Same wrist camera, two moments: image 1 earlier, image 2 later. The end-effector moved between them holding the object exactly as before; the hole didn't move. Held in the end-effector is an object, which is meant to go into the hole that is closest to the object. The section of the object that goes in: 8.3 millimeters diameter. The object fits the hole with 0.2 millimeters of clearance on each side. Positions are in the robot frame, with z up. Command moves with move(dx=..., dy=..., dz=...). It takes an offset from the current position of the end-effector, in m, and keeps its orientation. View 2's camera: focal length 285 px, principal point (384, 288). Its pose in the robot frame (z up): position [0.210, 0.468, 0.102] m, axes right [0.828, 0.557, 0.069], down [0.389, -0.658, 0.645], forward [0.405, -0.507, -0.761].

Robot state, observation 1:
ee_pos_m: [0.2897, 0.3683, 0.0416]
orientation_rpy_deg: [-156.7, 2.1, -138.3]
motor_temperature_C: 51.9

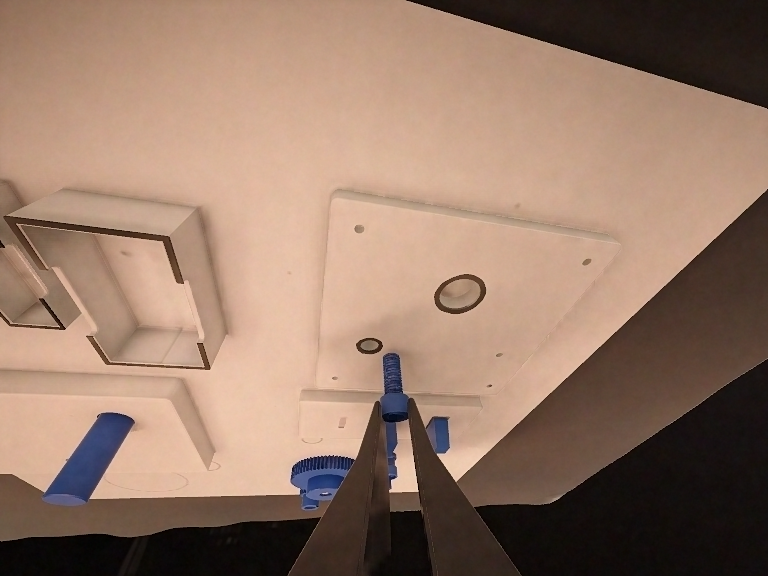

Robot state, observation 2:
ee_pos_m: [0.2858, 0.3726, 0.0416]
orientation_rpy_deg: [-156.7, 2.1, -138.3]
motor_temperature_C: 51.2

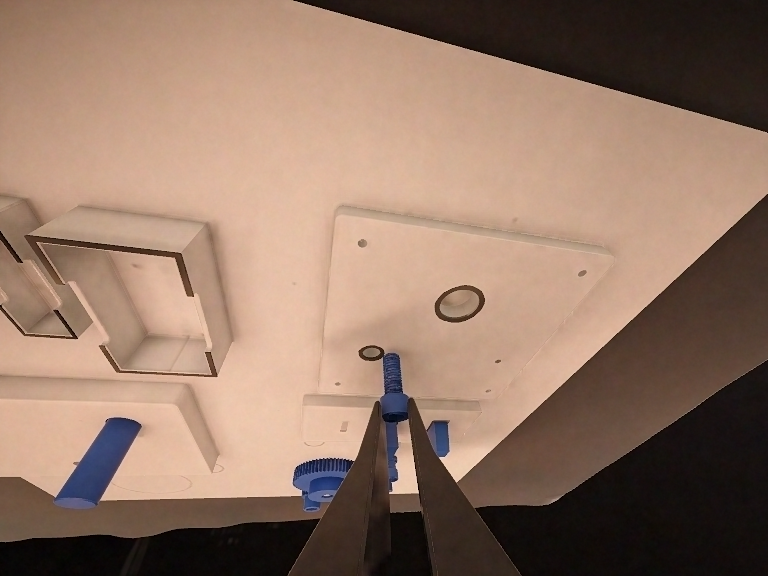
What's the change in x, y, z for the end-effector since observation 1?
[-0.0039, 0.0043, 0.0000]

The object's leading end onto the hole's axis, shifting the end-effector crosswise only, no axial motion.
move(dx=-0.0077, dy=-0.0054, dz=0.0000)

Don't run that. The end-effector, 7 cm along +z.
move(dx=0.0000, dy=0.0000, dz=0.0700)
